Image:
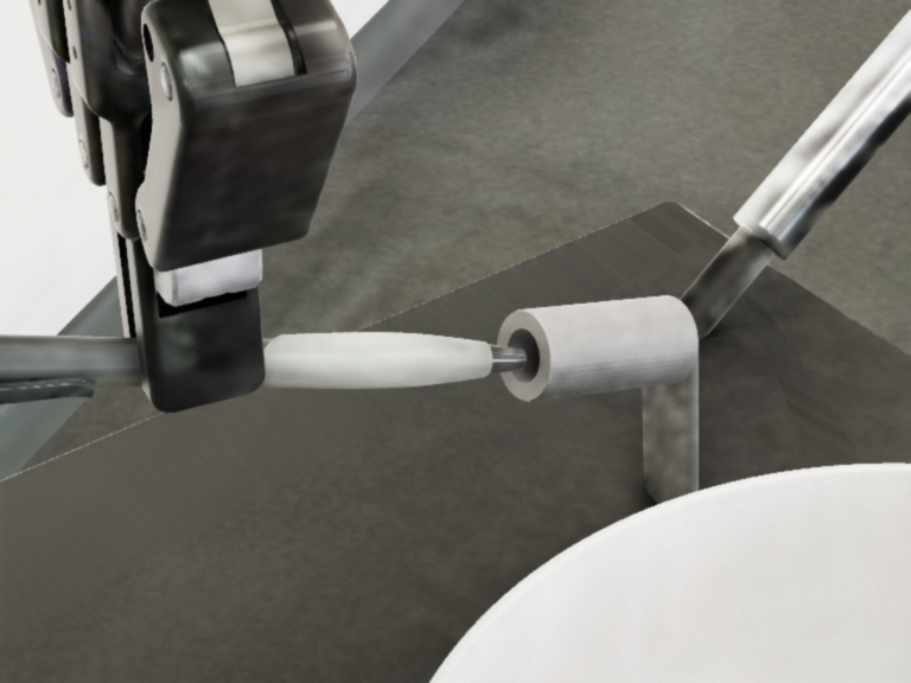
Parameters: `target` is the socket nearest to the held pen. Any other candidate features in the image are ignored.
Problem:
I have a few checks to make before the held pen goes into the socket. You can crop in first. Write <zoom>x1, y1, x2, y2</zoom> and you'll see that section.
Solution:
<zoom>410, 270, 600, 460</zoom>
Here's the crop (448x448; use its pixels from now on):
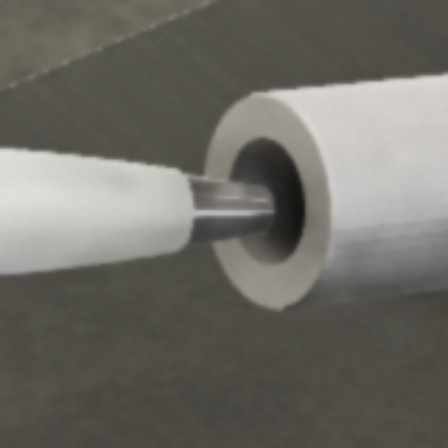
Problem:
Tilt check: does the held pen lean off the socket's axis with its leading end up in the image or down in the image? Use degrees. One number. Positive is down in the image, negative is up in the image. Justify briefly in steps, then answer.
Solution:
Leading end at (265, 209)
20 mm back along its center line: (49, 211)
If it were straight, that would be at (68, 231)
The difference has a component of 22.2 px up in the image
At about 12.18 px/mm, that's 22.2 / 12.18 = 1.8 mm
Its rear end leans asin(1.8 / 20) = 5° that way, so its leading end points down in the image
Final answer: 5
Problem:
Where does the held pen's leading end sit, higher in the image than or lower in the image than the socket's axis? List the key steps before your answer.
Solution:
Leading end at (265, 209), socket at (266, 201)
Gap along the axis ≈ 1.3 mm
Pushed straight in, it lands at (277, 208)
Its miss has a component of 8.1 px down in the image
Scale that way ≈ 11.89 px/mm
Offset = 8.1 / 11.89 = 0.7 mm
Final answer: Lower
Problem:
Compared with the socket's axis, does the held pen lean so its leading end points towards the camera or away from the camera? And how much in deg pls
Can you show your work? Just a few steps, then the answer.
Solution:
If it were straight, the held pen would be seen about 54° from end-on
It's seen about 63° from end-on
Its rear end leans 63 - 54 = 9° away from the camera, so its leading end points towards the camera
Final answer: 9° towards
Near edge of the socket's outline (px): (304, 197)
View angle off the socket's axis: 54°
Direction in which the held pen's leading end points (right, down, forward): [0.90, 0.00, 0.43]
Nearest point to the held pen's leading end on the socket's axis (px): (254, 202)
